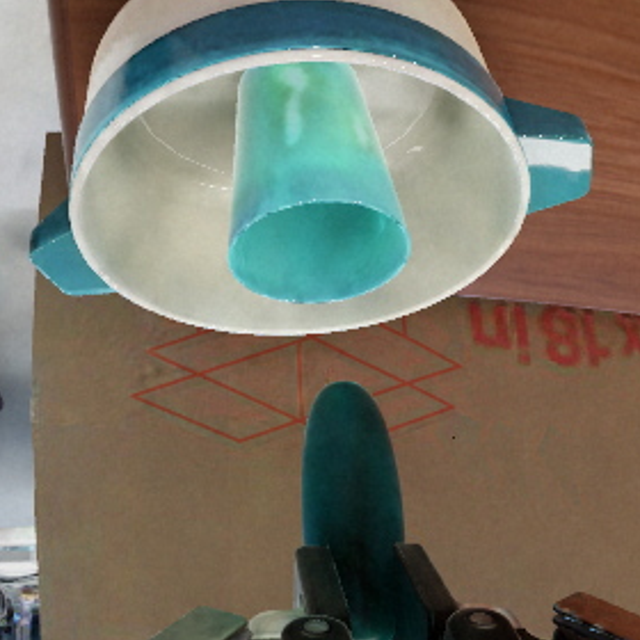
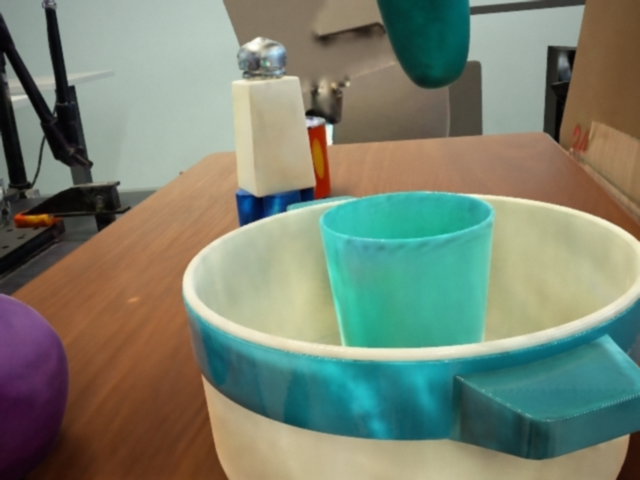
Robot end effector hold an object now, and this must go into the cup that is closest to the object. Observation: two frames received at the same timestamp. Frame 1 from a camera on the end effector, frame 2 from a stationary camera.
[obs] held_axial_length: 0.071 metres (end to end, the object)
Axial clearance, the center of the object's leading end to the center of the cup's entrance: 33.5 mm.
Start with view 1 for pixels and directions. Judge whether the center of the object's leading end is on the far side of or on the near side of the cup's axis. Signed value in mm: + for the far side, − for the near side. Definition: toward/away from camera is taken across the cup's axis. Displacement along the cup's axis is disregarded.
12.0

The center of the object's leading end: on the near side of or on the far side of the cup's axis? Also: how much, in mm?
12.0 mm to the far side

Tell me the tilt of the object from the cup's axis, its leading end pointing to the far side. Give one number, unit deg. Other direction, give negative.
9.5

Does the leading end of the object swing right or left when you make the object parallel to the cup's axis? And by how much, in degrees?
1.0° left

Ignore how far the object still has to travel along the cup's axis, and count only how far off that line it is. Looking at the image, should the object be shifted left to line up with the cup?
Yes

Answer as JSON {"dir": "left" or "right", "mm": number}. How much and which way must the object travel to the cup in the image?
{"dir": "left", "mm": 2.0}
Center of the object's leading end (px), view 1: (342, 388)
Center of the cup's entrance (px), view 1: (319, 256)
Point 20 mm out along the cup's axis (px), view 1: (327, 321)
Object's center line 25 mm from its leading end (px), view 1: (348, 473)
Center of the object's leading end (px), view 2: (440, 87)
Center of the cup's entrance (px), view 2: (405, 213)
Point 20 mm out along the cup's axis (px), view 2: (401, 142)
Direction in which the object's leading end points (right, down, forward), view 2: [0.25, 0.91, 0.33]
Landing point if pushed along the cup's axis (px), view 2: (444, 206)
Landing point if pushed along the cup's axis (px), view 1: (329, 279)

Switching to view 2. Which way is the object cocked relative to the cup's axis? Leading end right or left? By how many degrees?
8.9° right

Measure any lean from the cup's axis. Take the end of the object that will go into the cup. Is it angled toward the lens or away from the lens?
Away from the lens
